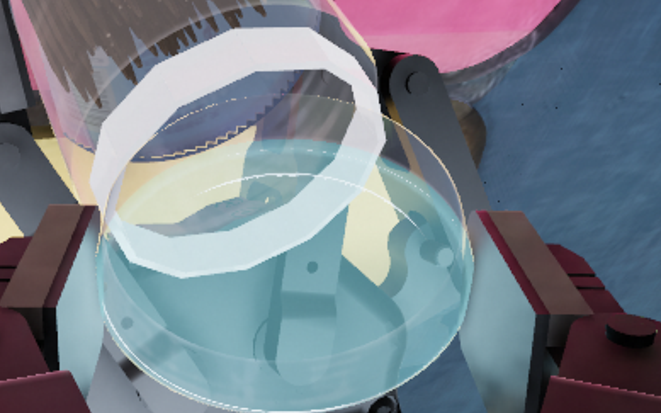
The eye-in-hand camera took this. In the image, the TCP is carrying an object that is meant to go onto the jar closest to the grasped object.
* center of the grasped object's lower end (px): (282, 241)
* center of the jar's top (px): (250, 178)
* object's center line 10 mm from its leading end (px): (283, 287)
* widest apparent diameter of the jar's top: 297 px
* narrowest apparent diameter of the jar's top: 184 px
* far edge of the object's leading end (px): (328, 357)
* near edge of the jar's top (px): (200, 86)
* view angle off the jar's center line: 51.9°
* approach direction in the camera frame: [-0.37, -0.71, 0.59]
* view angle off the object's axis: 41.8°
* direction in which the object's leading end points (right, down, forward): [0.01, -0.65, 0.76]
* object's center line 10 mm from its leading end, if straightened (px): (309, 291)
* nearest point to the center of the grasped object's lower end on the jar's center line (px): (285, 242)
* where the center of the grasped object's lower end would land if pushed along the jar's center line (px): (247, 177)

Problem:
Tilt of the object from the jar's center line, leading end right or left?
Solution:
right

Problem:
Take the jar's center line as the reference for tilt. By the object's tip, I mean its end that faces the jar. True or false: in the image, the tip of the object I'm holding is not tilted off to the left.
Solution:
True

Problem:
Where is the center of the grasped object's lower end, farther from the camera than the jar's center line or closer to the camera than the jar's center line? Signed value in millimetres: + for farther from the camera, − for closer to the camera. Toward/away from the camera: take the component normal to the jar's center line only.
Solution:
-0.6

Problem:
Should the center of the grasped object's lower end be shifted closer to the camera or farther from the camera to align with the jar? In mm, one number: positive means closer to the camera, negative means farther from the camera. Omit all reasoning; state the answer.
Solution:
-0.6

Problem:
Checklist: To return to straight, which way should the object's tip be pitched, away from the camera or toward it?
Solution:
The tip should be pitched 17.1° toward the camera.

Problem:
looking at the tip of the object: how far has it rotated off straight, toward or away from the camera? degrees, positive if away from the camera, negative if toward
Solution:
+17.1°
